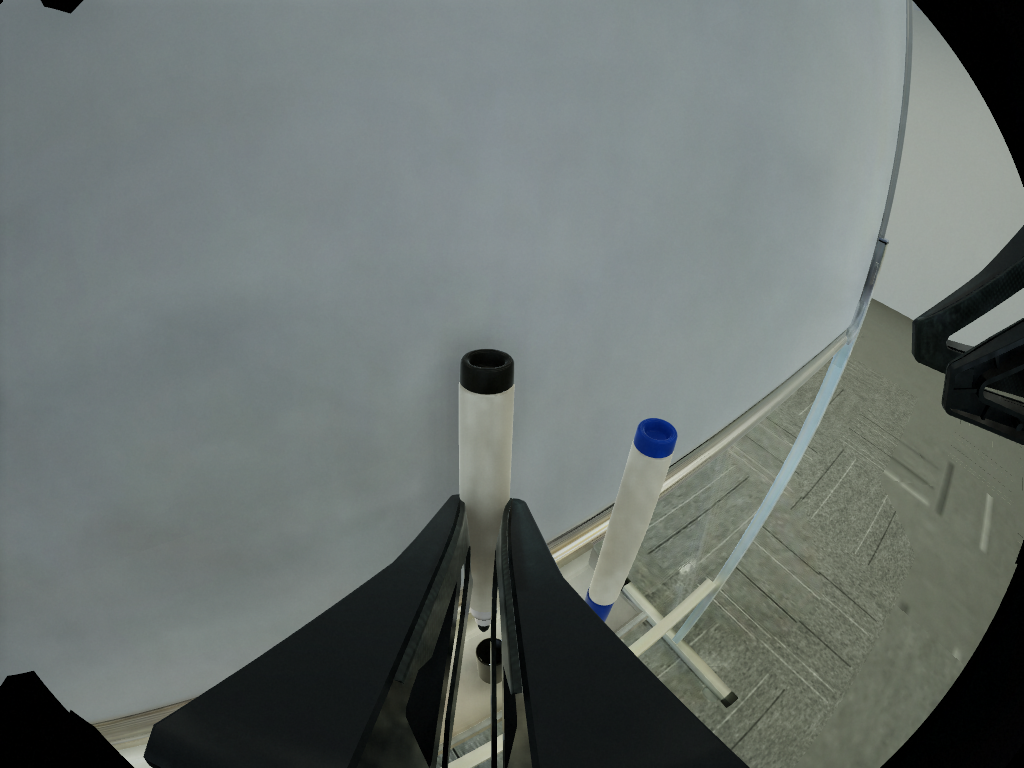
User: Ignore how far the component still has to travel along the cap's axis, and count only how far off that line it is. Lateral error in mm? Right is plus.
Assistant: -3 mm

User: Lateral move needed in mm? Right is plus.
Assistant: 3 mm

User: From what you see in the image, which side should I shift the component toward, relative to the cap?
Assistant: The right

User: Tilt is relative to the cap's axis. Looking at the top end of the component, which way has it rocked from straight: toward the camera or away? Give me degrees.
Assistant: Away from the camera, 6°

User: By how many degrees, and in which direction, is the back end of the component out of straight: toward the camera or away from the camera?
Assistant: 6°, away from the camera

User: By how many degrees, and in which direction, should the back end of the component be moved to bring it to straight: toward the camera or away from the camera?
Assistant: 6°, toward the camera

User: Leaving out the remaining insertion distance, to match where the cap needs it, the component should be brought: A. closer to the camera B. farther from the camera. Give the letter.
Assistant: A

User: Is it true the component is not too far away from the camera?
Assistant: No

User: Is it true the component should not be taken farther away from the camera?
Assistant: Yes
